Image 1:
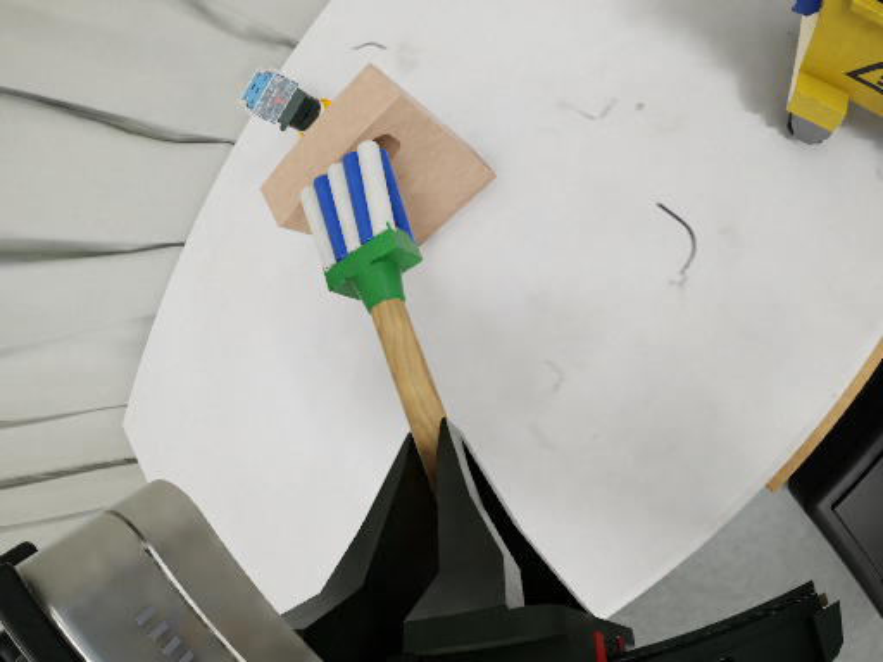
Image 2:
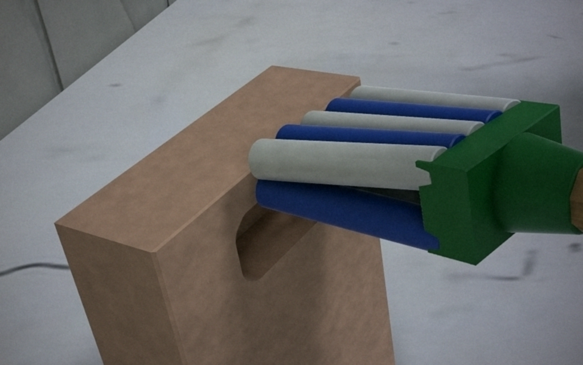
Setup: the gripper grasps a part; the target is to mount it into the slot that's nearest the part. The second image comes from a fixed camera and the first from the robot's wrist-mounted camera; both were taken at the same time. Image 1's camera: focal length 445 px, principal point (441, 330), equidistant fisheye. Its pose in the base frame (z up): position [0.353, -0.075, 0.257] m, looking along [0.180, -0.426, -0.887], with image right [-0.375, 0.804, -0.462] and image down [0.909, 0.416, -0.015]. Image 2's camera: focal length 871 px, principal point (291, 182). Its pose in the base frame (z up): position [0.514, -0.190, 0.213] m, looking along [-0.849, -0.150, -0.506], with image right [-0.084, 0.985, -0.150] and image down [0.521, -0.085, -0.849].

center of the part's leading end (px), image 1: (342, 172)
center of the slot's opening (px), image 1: (363, 169)
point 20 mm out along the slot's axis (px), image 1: (382, 197)
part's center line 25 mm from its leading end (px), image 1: (356, 216)
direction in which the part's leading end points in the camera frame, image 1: [-0.35, -0.88, 0.31]
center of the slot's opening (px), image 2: (290, 211)
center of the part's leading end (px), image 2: (314, 143)
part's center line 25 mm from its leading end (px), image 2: (400, 159)
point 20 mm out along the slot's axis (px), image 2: (360, 227)
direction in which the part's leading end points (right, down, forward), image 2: [-0.70, -0.17, 0.69]
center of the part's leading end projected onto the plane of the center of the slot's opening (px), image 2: (274, 136)
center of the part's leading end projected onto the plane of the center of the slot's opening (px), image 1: (331, 157)
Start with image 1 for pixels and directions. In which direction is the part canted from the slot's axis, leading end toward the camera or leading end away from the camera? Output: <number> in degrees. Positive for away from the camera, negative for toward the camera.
2
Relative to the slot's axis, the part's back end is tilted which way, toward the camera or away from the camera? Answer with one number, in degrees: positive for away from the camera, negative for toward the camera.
-2
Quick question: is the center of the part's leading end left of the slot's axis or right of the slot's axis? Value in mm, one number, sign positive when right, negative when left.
-8.6
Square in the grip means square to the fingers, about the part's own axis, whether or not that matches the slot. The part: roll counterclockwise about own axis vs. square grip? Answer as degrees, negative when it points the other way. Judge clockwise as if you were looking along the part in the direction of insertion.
-1
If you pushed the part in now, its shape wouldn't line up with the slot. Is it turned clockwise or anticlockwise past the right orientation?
It's turned clockwise past it.
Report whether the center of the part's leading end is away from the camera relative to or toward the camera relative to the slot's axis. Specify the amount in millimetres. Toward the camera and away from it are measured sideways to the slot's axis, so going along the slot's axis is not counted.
toward, 20.1 mm
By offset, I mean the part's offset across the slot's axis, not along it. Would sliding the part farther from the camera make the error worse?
No
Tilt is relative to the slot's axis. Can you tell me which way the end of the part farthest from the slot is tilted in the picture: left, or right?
Left
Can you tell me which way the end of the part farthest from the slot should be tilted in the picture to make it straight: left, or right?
Right
